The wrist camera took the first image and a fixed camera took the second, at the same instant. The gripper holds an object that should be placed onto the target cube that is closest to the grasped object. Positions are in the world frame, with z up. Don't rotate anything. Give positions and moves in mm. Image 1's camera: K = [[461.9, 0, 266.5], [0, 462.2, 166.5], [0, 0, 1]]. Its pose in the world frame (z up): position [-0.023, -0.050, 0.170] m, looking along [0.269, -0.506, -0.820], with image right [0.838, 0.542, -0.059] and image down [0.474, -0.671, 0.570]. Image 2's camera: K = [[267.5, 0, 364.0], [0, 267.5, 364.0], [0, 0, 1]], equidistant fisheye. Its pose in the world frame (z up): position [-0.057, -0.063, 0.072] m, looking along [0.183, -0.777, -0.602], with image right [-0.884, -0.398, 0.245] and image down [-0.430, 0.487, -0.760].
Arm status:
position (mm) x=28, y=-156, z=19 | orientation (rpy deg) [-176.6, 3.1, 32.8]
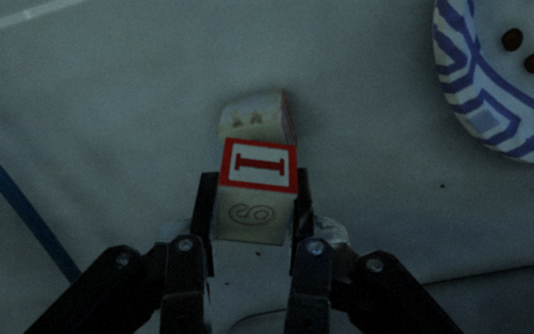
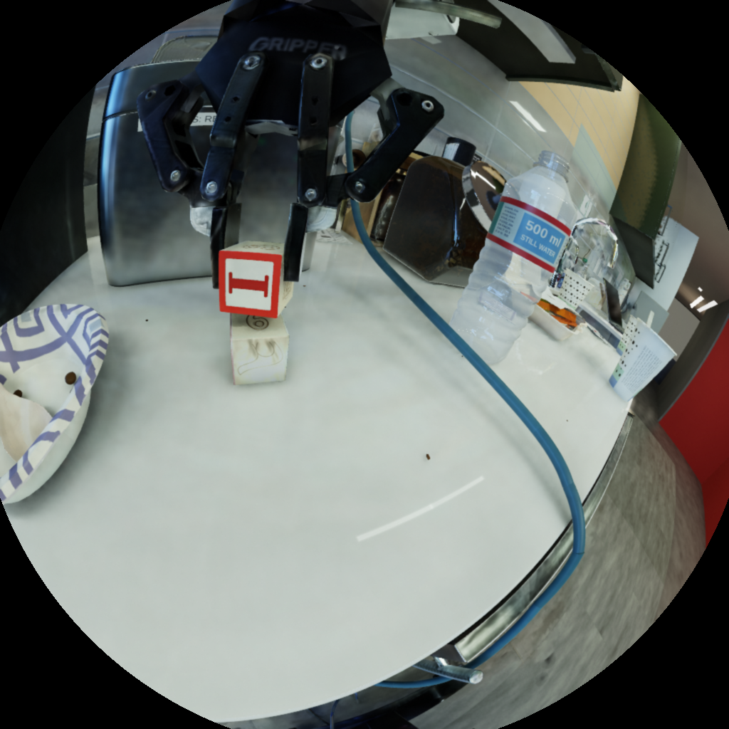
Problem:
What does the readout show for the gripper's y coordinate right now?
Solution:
-156 mm

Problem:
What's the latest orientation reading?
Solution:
[-176.6, 3.1, 32.8]

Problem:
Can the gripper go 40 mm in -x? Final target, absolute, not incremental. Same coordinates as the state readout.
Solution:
x=-12, y=-156, z=19
